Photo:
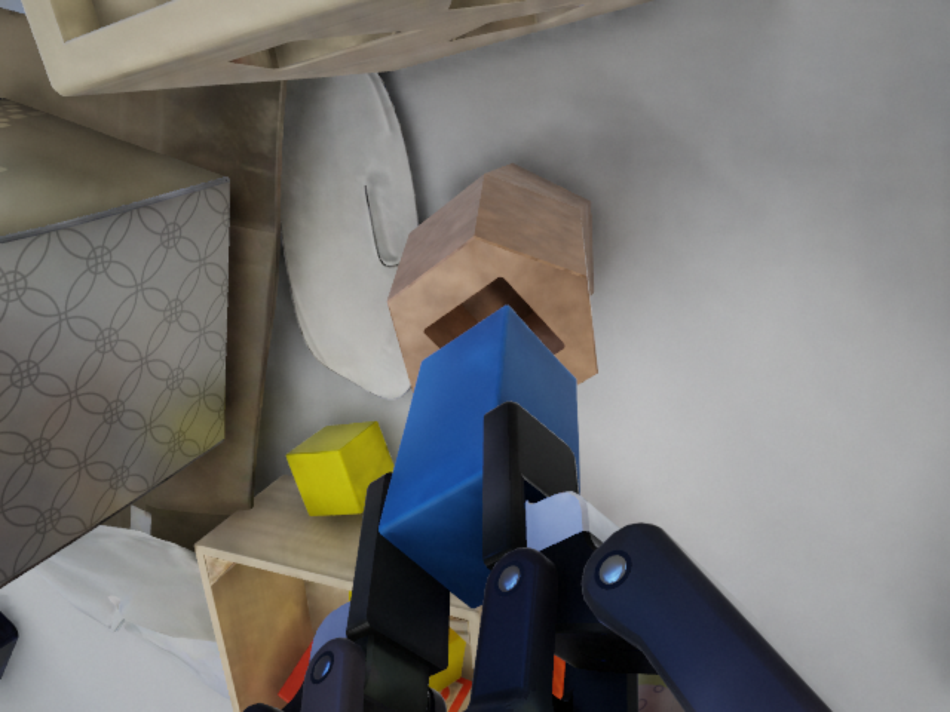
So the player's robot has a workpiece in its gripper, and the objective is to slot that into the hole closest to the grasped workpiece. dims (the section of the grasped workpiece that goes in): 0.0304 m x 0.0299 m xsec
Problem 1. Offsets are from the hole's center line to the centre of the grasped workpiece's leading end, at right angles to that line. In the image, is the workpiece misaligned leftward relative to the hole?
No
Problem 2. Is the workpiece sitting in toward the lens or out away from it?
in
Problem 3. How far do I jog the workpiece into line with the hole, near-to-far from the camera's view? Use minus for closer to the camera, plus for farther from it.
+9 mm
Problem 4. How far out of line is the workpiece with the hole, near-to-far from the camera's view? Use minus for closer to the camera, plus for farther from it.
-9 mm
